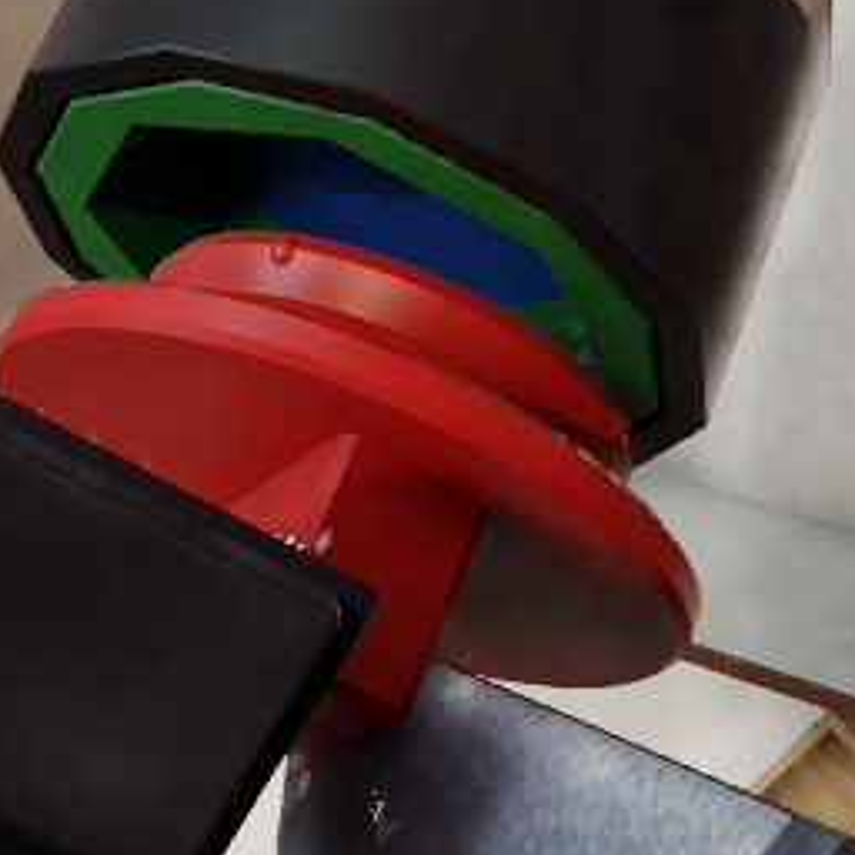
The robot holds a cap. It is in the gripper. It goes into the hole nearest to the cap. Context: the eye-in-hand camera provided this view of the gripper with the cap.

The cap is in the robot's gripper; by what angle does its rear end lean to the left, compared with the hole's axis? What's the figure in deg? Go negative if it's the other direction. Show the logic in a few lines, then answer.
Leading end at (393, 368)
10 mm back along its center line: (346, 478)
If it were straight, that would be at (347, 477)
The difference has a component of 0.8 px to the left
At about 12.87 px/mm, that's 0.8 / 12.87 = 0.1 mm
Its rear end leans asin(0.1 / 10) = 1° that way, so its leading end points to the right
Answer: 1

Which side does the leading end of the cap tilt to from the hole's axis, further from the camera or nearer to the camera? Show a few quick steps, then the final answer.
If it were straight, the cap would be seen about 66° from end-on
It's seen about 68° from end-on
Its rear end leans 68 - 66 = 2° further from the camera, so its leading end points nearer to the camera
Answer: Nearer

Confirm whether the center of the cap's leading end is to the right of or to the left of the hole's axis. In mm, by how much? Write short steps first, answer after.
Leading end at (393, 368), hole at (340, 289)
Gap along the axis ≈ 4.8 mm
Pushed straight in, it lands at (414, 317)
Its miss has a component of 78.8 px to the right
Scale that way ≈ 12.45 px/mm
Offset = 78.8 / 12.45 = 6.3 mm
Answer: Right, 6.3 mm

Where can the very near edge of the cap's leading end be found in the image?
(440, 268)

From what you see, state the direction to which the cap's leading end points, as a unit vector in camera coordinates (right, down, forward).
[0.37, -0.85, 0.37]

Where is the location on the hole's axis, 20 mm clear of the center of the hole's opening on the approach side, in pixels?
(246, 505)
